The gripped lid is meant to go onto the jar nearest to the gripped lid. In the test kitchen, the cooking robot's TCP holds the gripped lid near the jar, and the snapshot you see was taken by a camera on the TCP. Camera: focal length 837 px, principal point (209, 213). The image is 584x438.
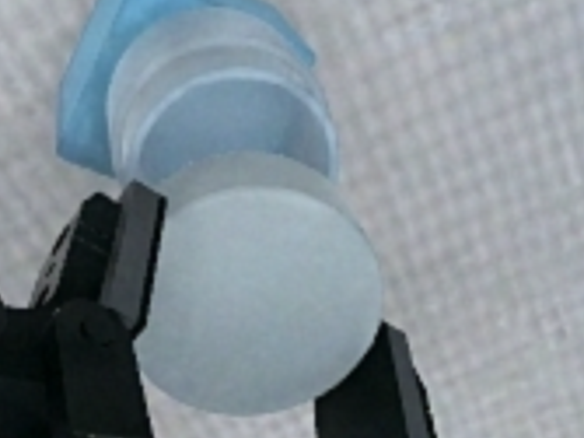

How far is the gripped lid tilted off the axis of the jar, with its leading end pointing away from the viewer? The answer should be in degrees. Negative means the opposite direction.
3.2
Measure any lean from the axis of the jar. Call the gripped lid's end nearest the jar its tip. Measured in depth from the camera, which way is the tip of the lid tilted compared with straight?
Away from the camera
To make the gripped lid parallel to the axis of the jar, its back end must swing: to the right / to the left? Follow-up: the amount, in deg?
Right, 3.4 degrees
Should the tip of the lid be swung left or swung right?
It should be swung left.
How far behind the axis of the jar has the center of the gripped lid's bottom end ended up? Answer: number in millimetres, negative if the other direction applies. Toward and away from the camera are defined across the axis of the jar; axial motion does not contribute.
15
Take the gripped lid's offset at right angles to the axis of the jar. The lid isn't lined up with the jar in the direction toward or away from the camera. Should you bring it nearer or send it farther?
Nearer
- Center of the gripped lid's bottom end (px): (242, 263)
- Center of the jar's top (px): (235, 173)
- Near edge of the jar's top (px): (199, 75)
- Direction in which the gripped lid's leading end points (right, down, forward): [-0.07, -0.43, 0.90]
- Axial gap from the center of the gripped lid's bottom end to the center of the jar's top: 10 mm
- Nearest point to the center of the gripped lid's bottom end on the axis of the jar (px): (243, 194)
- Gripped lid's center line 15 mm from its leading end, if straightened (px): (256, 304)
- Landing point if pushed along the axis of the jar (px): (234, 240)
